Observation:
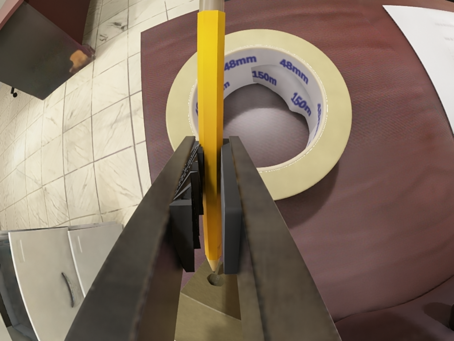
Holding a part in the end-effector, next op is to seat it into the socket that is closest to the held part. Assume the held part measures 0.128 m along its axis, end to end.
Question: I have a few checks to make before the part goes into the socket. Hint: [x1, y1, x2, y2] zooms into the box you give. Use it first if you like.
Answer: [170, 210, 270, 310]
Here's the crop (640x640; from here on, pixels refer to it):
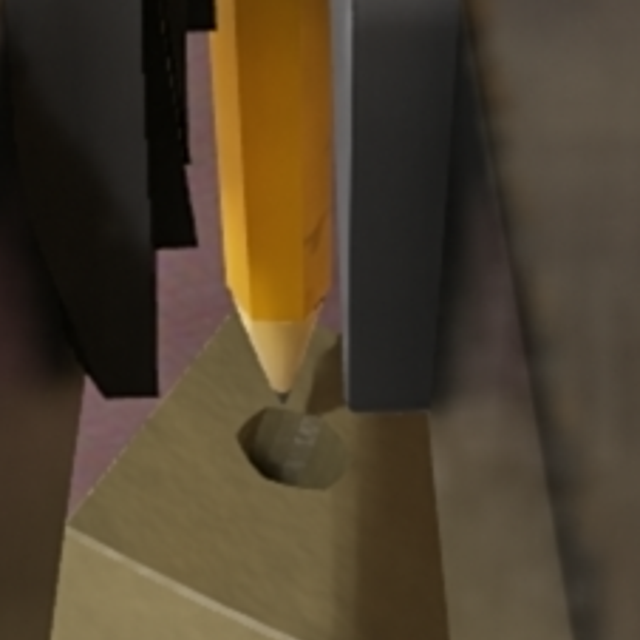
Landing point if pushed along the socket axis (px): (267, 443)

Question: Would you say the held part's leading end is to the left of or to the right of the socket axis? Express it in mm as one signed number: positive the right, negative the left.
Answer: -2.4

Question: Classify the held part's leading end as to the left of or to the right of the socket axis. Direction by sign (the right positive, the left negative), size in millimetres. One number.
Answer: -2.4
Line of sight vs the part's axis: 33 deg

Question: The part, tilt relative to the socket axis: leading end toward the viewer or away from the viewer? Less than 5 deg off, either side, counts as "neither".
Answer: Away

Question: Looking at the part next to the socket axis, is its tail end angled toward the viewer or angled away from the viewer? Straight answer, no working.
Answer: Toward
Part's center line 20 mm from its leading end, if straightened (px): (347, 226)
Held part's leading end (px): (283, 401)
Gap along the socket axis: 5.6 mm
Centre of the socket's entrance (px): (294, 448)
